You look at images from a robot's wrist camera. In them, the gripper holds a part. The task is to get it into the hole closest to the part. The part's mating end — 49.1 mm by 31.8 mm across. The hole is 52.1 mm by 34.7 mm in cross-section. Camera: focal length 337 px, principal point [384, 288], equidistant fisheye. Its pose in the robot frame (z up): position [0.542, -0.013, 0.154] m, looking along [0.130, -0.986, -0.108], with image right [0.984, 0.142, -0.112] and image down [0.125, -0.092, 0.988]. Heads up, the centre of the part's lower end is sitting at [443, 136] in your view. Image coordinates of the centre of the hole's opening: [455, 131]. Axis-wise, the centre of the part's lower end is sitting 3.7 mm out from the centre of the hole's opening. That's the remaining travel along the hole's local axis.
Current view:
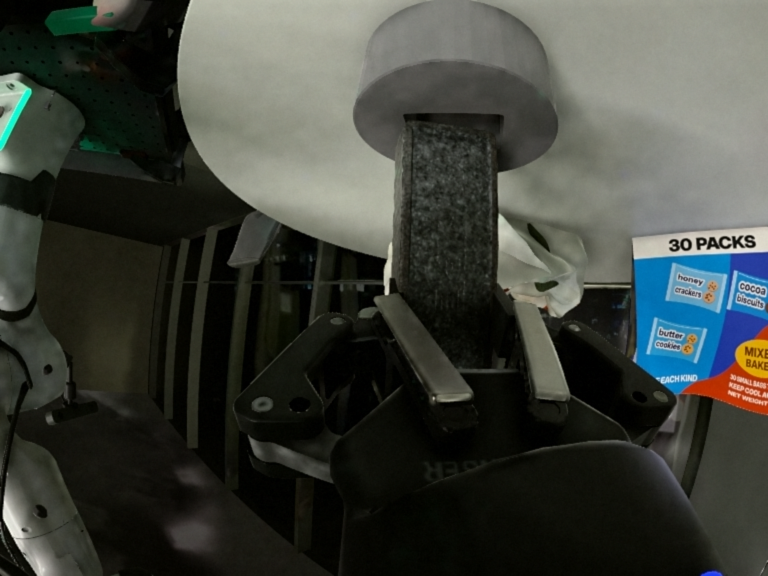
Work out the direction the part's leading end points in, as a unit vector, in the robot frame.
[-0.09, 0.12, -0.99]
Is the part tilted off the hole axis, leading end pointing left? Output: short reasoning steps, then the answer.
Leading end at [443, 136]
50 mm back along its center line: [443, 225]
If it were straight, that would be at [438, 221]
The difference has a component of 5.5 px right
At about 1.99 px/mm, that's 5.5 / 1.99 = 2.8 mm
Its rear end leans asin(2.8 / 50) = 3° that way, so its leading end points left
Answer: Yes
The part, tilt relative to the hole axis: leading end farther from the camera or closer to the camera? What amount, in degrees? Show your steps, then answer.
If it were straight, the part would be seen about 57° from end-on
It's seen about 65° from end-on
Its rear end leans 65 - 57 = 8° farther from the camera, so its leading end points closer to the camera
Answer: Closer, 8°
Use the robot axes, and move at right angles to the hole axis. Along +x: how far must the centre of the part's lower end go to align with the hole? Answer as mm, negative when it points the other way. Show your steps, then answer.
Move right ≈ 6.2 mm, along [0.96, 0.29, 0.00]
Move farther from the camera ≈ 0.2 mm, along [0.29, -0.96, 0.00]
x: 6.2 × 0.96 + 0.2 × 0.29 = 6.0 mm
Answer: +6.0
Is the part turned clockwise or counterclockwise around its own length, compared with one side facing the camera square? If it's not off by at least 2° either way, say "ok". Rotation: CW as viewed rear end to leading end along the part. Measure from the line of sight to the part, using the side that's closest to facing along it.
Clockwise
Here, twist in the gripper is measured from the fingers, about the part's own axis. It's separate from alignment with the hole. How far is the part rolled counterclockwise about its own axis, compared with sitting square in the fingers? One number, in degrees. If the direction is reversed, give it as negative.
-6
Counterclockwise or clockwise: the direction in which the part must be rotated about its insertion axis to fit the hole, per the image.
counterclockwise
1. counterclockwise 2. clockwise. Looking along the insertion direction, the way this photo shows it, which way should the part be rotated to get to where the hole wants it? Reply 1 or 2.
1
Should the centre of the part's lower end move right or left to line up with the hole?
Right
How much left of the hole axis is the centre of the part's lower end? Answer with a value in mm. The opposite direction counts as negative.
+6.2
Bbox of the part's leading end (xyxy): [397, 118, 493, 151]
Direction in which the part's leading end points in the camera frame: [0.04, -1.00, -0.02]
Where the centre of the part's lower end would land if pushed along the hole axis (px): [443, 130]
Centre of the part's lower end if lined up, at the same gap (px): [455, 137]
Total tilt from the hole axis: 9°
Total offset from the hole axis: 6.2 mm
